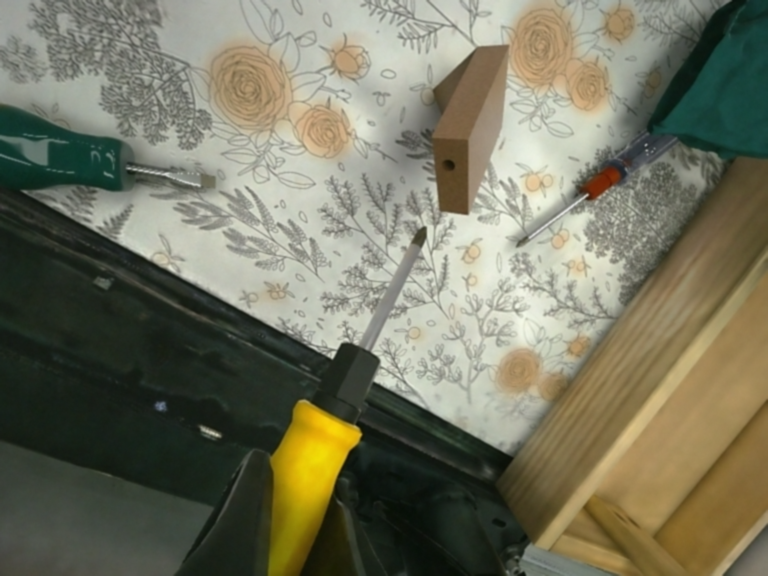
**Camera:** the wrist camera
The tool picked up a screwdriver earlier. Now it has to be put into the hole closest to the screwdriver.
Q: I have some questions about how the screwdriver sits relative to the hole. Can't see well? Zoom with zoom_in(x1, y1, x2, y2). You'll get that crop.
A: zoom_in(330, 90, 530, 290)
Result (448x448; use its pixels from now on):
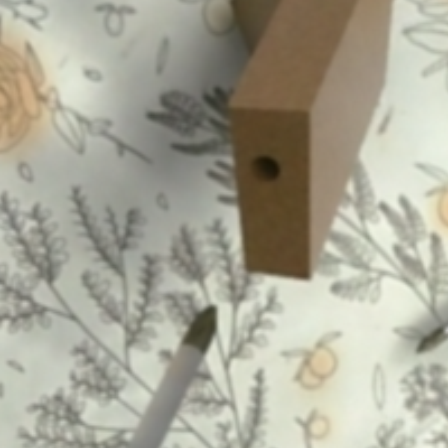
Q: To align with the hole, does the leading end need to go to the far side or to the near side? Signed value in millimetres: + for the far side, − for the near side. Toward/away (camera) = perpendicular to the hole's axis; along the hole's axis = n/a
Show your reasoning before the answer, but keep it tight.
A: Leading end at (214, 306), hole at (265, 169)
Gap along the axis ≈ 29.2 mm
Pushed straight in, it lands at (273, 173)
Its miss has a component of 0.7 px to the far side
Scale that way ≈ 4.95 px/mm
Offset = 0.7 / 4.95 = 0.1 mm
Answer: -0.1
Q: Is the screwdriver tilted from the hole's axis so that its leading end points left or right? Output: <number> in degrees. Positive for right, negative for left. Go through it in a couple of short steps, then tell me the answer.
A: Leading end at (214, 306)
20 mm back along its center line: (158, 417)
If it were straight, that would be at (165, 417)
The difference has a component of 5.9 px left
At about 7.38 px/mm, that's 5.9 / 7.38 = 0.8 mm
Its tail end leans asin(0.8 / 20) = 2° that way, so its leading end points right
Answer: 2
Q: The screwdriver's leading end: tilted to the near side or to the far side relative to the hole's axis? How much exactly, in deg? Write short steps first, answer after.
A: If it were straight, the screwdriver would be seen about 53° from end-on
It's seen about 55° from end-on
Its tail end leans 55 - 53 = 2° to the far side, so its leading end points to the near side
Answer: 2 degrees to the near side
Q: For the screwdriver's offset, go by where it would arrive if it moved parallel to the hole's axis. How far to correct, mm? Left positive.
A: 1.5 mm
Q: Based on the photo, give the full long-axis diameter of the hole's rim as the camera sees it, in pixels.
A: 30
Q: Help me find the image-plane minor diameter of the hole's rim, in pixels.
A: 25
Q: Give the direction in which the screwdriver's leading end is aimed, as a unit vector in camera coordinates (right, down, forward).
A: [0.43, -0.83, 0.37]
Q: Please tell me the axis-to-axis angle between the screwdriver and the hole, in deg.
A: 4
